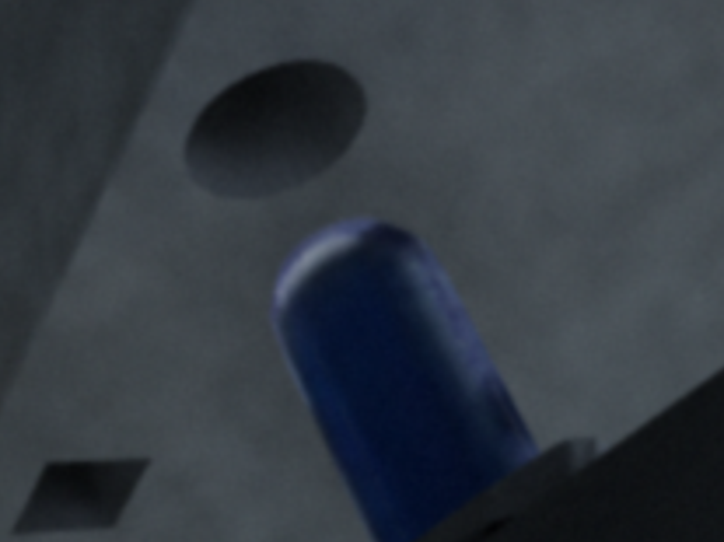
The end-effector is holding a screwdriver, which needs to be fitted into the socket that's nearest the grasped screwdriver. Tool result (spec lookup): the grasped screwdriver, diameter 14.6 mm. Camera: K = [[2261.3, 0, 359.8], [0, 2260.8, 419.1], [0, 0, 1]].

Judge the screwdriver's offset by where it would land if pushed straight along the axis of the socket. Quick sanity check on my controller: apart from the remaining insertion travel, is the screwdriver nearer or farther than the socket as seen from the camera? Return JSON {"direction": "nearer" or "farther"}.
{"direction": "farther"}
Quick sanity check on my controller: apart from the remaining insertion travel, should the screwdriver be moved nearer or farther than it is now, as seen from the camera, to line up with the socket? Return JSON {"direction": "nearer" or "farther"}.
{"direction": "nearer"}
